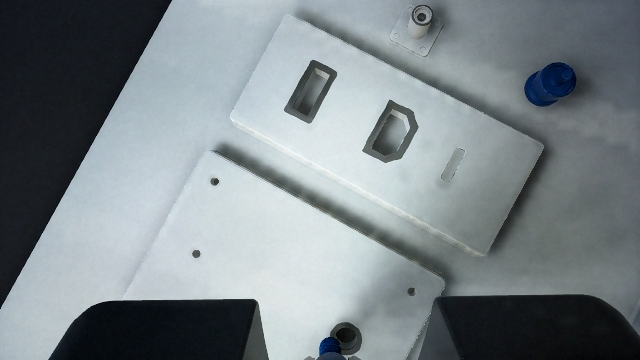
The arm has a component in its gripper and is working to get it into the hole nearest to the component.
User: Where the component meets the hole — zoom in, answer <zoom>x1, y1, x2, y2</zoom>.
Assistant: <zoom>290, 260, 390, 360</zoom>
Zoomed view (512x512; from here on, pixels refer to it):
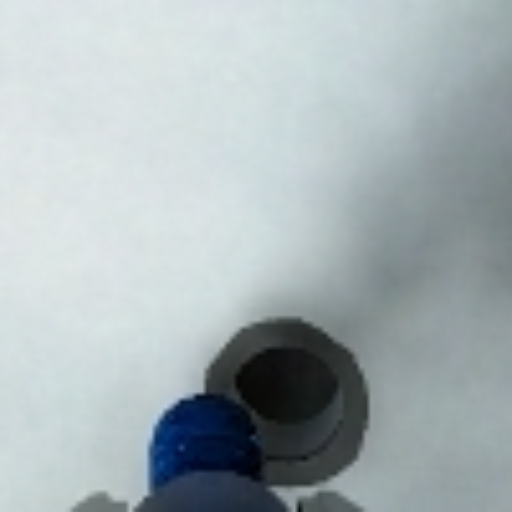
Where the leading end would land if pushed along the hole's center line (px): [208, 428]
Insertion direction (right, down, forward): [0.07, 0.05, 1.00]
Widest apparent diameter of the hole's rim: 117 px
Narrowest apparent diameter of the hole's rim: 114 px
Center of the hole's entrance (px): [285, 404]
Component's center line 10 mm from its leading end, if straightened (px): [199, 489]
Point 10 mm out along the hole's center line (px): [284, 445]
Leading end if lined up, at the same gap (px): [285, 421]
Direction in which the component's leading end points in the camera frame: [0.00, -0.03, 1.00]
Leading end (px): [205, 445]

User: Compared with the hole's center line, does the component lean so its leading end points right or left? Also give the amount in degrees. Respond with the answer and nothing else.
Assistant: Left, 4 degrees

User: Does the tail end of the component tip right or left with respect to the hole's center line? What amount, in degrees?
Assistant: Right, 4 degrees
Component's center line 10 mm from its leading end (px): [208, 500]

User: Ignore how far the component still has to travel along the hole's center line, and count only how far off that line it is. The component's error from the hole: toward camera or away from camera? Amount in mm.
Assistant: Away from camera, 2.4 mm.

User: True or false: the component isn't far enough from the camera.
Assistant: False

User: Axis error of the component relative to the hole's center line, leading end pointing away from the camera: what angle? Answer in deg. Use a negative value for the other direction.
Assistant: -4

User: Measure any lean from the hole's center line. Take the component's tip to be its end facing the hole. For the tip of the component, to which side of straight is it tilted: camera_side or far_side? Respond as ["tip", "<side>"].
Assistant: ["tip", "camera_side"]
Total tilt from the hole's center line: 6 degrees
